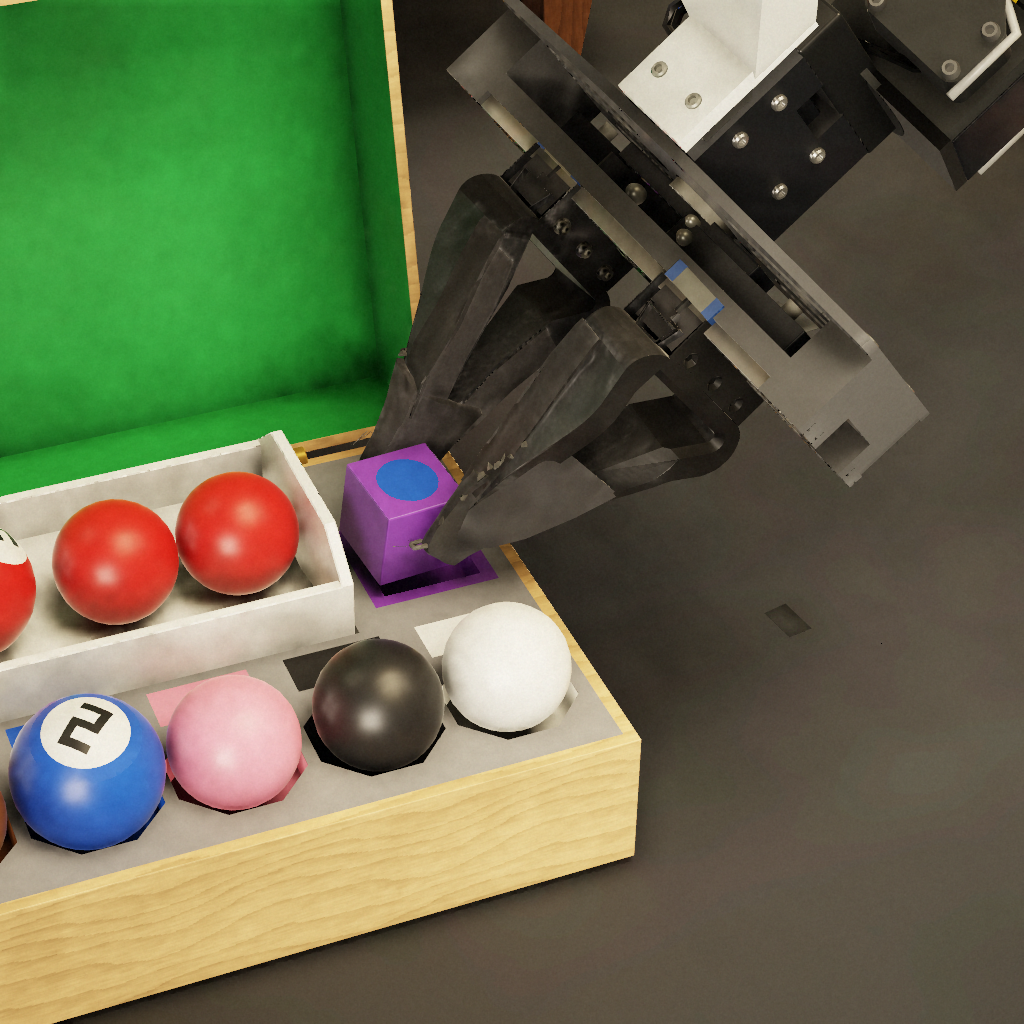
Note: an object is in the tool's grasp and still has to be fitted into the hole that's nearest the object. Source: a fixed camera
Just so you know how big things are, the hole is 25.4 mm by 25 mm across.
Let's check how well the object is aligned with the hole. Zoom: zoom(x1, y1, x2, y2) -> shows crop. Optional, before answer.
zoom(250, 390, 540, 680)
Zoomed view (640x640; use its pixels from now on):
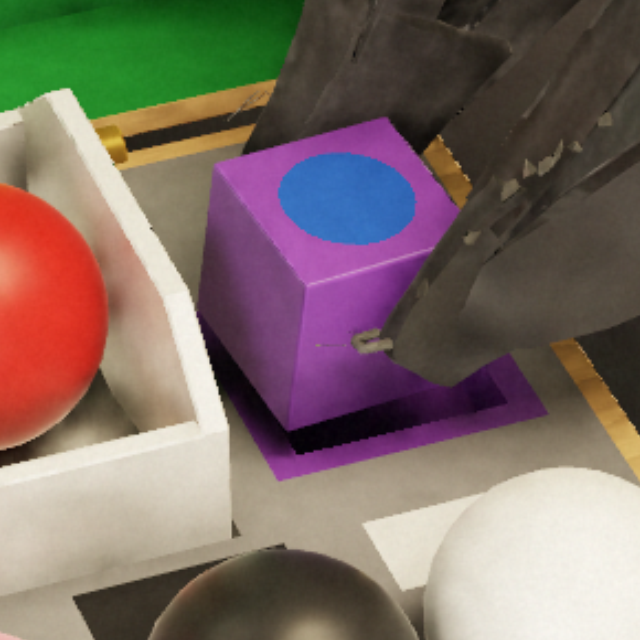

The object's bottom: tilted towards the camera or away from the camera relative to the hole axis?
away

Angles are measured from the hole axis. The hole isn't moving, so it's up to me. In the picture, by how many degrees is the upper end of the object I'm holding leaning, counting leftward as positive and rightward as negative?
-6.5°

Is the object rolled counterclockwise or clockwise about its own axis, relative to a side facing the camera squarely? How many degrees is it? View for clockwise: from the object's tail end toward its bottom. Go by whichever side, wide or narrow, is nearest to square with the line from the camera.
counterclockwise, 33.6 deg

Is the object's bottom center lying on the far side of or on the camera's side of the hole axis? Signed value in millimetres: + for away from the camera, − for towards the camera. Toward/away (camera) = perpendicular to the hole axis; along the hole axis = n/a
-3

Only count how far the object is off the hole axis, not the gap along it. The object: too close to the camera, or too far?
Too close

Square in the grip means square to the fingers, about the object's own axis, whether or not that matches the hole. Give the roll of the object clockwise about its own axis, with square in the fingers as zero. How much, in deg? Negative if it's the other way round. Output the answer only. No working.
1.5

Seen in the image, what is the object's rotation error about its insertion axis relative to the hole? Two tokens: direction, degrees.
anticlockwise 9.0

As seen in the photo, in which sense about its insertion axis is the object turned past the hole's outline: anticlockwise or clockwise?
anticlockwise
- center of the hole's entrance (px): (364, 364)
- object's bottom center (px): (326, 345)
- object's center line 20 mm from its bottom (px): (345, 211)
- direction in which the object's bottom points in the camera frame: [-0.13, 0.74, 0.66]
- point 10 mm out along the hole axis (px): (363, 293)
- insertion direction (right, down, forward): [-0.01, 0.80, 0.61]
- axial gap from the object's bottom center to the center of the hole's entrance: 5 mm
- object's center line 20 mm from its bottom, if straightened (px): (324, 201)
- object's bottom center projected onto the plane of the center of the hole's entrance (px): (327, 379)
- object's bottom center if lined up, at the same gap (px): (363, 330)
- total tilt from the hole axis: 8.2 deg
